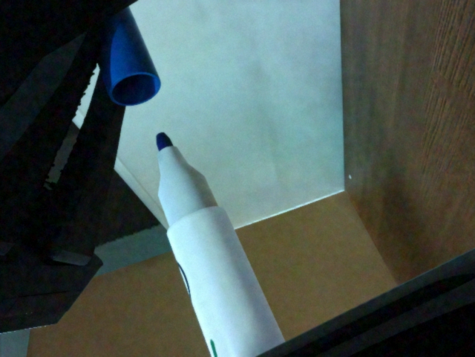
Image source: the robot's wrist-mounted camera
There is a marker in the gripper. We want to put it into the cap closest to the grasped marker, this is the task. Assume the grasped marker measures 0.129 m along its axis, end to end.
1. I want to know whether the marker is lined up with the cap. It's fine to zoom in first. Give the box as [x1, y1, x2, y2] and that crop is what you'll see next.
[30, 50, 240, 260]
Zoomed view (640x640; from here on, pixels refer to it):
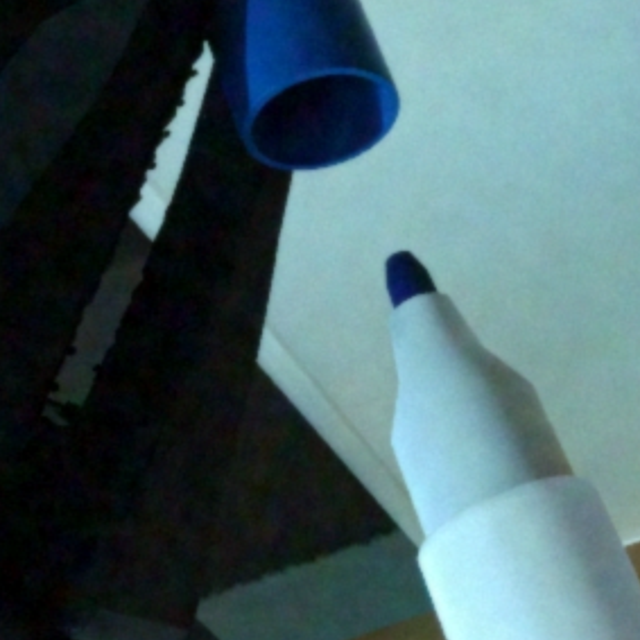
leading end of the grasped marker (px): [396, 253]
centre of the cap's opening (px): [322, 121]
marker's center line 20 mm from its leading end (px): [475, 443]
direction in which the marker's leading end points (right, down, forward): [-0.40, -0.84, 0.38]
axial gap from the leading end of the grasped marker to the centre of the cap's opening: 16.8 mm
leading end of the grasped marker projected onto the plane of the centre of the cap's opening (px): [338, 104]
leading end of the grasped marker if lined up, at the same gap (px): [379, 270]
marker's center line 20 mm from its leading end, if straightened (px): [473, 451]
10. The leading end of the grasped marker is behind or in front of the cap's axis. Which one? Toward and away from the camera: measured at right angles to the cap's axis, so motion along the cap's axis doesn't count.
in front
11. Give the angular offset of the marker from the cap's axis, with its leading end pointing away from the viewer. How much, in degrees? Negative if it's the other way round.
+4
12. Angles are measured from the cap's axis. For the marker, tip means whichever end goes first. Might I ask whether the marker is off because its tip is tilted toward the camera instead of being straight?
No
